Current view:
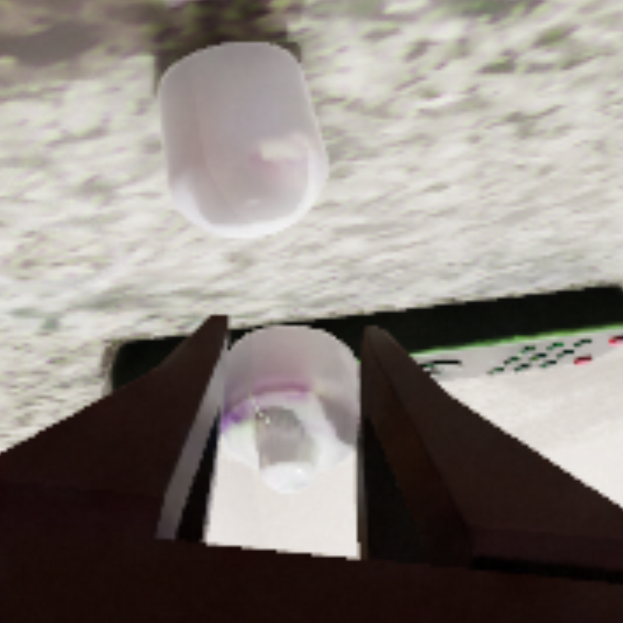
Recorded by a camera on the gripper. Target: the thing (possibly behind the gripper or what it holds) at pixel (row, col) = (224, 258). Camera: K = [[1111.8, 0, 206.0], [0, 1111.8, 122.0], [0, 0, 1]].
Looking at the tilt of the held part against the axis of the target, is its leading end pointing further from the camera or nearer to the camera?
further

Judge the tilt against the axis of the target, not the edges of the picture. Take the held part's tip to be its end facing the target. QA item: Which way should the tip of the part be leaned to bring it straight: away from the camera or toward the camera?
The tip should be leaned 28.7° toward the camera.

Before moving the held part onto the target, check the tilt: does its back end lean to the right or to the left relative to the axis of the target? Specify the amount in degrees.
10.4° left

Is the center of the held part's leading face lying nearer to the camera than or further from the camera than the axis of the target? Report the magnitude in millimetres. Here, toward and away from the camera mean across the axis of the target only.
5.1 mm nearer

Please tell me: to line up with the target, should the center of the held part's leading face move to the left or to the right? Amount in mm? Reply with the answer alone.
0.5 mm left

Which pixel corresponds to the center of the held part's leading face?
(291, 370)

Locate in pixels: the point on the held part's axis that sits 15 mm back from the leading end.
(288, 446)

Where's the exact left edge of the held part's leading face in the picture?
(222, 374)

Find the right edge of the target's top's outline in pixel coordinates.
(305, 214)

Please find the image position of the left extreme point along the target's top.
(211, 233)

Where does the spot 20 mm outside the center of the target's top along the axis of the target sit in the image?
(280, 331)

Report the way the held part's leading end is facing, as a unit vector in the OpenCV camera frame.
[0.08, -0.60, 0.80]

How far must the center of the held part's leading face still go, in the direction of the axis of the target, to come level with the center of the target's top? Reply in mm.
28.0 mm

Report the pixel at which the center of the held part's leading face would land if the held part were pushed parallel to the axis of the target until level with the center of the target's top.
(258, 213)

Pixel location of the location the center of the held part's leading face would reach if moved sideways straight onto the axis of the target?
(289, 377)

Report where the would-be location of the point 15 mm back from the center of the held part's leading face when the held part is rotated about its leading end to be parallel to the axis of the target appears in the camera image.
(310, 463)
